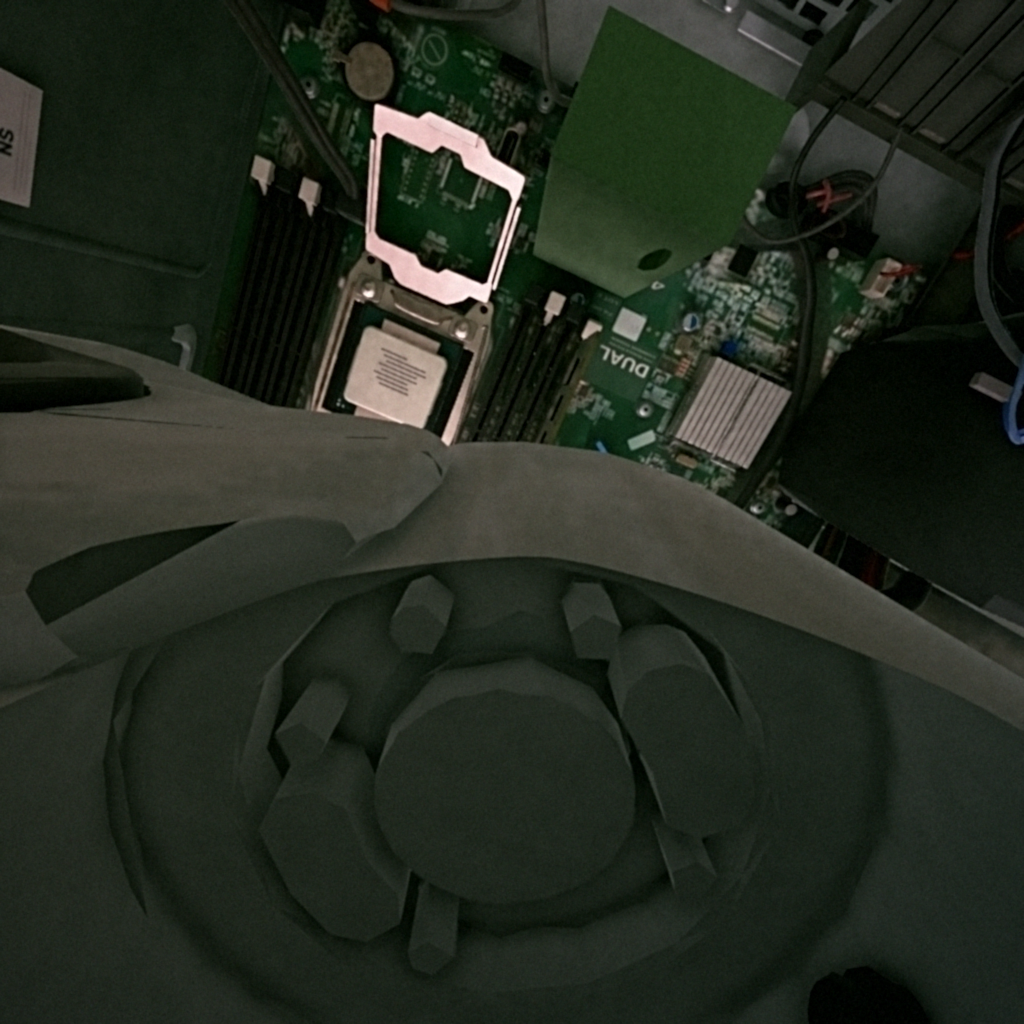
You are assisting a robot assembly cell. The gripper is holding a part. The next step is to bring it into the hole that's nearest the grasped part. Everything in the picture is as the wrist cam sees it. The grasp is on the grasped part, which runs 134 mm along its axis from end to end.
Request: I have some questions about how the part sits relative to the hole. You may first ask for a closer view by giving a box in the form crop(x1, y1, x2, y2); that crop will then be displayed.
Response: crop(450, 170, 790, 510)
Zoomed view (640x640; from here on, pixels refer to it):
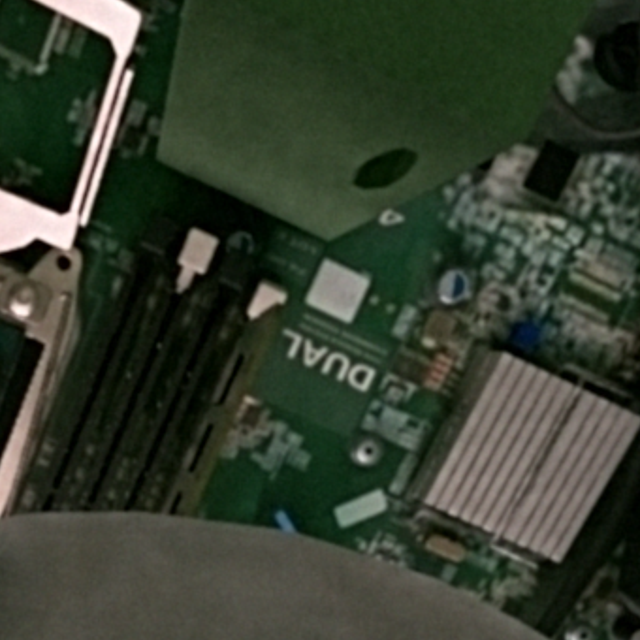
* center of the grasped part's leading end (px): (265, 312)
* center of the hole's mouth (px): (382, 170)
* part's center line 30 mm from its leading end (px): (195, 470)
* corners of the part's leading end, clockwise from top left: (248, 320), (279, 300), (285, 303), (254, 322)
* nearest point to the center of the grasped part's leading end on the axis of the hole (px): (307, 331)
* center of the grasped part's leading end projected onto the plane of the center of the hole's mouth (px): (339, 149)

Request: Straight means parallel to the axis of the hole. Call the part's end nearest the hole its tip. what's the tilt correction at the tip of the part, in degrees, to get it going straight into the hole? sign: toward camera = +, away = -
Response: +6°
